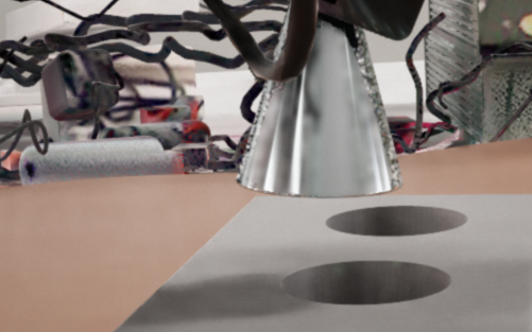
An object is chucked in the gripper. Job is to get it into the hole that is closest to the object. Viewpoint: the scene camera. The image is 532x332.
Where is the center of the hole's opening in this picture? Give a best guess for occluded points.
(365, 281)

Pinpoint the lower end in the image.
(319, 182)

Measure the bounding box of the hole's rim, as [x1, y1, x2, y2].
[280, 260, 451, 304]

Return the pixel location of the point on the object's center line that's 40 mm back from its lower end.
(322, 29)

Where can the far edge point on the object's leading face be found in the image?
(320, 169)

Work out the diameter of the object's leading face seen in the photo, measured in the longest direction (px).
167 px

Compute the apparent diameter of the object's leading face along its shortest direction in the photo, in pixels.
29 px

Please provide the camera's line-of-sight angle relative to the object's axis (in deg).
80°

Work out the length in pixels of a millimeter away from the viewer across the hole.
1.0

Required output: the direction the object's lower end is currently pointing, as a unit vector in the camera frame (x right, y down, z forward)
[-0.02, 0.98, 0.18]

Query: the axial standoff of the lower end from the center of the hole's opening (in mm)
27.7 mm

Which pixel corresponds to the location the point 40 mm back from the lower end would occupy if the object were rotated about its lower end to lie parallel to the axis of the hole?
(313, 29)

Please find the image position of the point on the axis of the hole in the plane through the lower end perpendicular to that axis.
(362, 179)

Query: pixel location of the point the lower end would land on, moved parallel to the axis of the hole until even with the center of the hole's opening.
(323, 285)

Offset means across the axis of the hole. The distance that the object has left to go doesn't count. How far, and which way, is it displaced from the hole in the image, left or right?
11.2 mm left

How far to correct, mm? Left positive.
-11.2 mm

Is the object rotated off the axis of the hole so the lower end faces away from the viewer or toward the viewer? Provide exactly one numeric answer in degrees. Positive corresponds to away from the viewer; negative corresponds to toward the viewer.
-1

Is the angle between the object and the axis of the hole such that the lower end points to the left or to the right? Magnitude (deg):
left, 3°

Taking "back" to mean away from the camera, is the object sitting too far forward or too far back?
too far forward

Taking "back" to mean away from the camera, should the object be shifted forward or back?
back
